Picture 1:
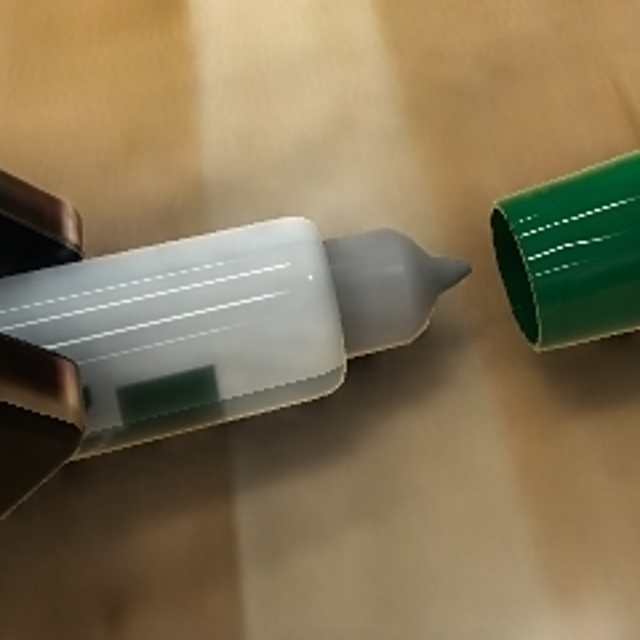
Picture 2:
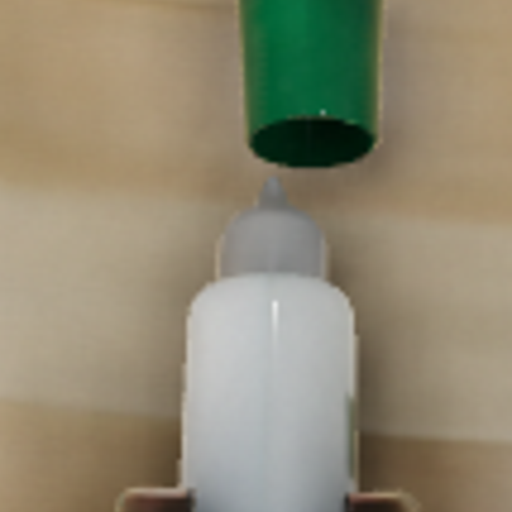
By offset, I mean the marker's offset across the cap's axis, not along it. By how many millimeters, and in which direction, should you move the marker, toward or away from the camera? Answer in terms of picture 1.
4.4 mm toward the camera
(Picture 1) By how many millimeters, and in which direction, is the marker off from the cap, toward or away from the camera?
4.4 mm away from the camera
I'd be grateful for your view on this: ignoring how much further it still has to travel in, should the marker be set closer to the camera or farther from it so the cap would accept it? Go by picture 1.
closer
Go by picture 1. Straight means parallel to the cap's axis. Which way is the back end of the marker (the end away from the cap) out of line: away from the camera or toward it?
Toward it
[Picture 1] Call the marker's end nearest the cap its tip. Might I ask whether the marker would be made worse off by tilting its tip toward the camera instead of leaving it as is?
No
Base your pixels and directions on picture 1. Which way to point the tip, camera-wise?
Toward the camera.
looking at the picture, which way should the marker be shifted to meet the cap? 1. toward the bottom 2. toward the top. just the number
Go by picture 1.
1
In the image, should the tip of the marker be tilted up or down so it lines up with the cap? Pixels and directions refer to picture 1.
up
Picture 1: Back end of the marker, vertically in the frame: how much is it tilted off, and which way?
2.8°, up
